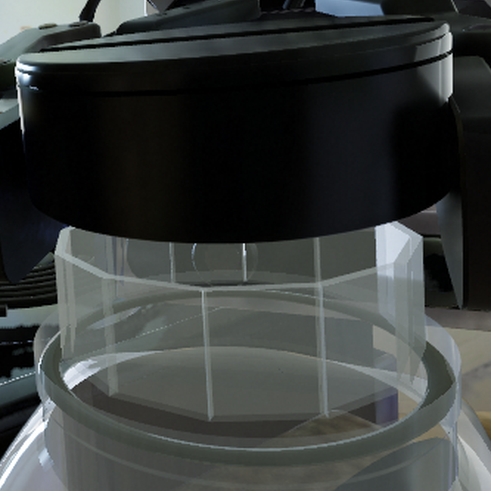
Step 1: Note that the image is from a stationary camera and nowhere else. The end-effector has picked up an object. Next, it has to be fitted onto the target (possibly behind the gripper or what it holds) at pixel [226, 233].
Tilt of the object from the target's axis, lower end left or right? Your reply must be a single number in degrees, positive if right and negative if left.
0.7
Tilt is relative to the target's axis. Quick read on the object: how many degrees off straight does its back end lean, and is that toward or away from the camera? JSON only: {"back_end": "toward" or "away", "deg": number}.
{"back_end": "toward", "deg": 4.7}
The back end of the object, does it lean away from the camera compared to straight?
No
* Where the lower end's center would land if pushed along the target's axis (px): [229, 233]
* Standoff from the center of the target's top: 8.2 mm
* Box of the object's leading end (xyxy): [29, 134, 454, 245]
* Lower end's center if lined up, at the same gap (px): [223, 175]
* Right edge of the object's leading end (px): [444, 166]
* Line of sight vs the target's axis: 75.3°
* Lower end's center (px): [226, 175]
